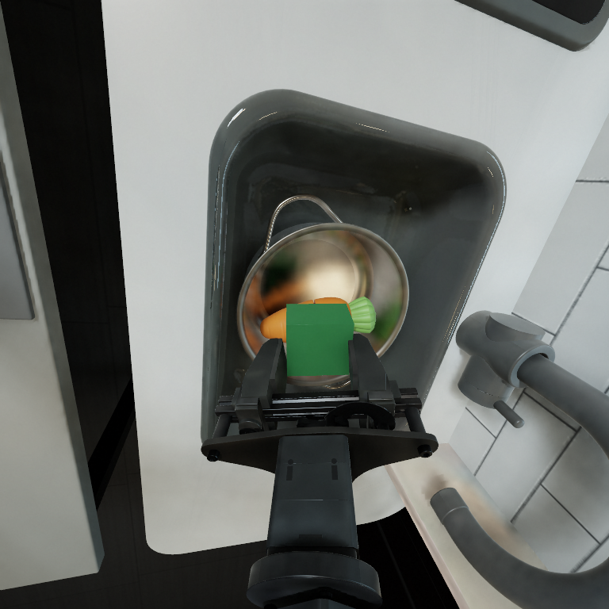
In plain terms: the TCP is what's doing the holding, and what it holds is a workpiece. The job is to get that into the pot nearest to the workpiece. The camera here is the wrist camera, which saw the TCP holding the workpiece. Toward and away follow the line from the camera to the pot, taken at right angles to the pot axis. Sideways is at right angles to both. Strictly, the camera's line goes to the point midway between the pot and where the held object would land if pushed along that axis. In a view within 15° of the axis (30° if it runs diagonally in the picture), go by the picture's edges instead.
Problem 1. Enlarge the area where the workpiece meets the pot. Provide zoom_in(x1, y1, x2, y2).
zoom_in(80, 90, 430, 440)
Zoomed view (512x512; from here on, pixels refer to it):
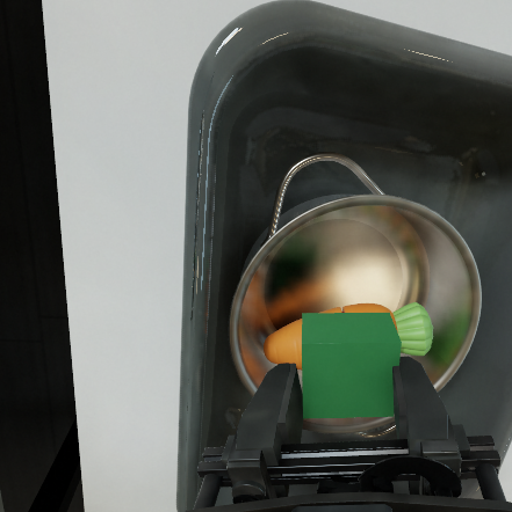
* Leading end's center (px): (344, 348)
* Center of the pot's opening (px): (363, 329)
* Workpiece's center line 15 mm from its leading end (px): (347, 366)
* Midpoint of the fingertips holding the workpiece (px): (346, 379)
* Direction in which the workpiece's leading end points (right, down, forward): [-0.05, -0.45, 0.89]
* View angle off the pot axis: 32.2°
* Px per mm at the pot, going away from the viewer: 1.8
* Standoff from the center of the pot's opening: 4.3 mm
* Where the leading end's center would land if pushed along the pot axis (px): (342, 343)

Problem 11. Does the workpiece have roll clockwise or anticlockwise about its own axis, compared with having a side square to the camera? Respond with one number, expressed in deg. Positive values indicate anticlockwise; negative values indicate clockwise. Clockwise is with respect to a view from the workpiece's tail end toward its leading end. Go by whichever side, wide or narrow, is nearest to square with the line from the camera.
-9.1

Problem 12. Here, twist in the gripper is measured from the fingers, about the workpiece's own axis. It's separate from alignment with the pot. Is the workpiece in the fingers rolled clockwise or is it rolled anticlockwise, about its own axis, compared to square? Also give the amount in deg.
6.8° clockwise

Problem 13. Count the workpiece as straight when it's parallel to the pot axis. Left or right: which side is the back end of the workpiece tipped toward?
Left

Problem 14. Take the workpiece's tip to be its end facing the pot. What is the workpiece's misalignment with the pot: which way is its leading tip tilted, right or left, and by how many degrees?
Right, 10.5 degrees
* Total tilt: 11.0°
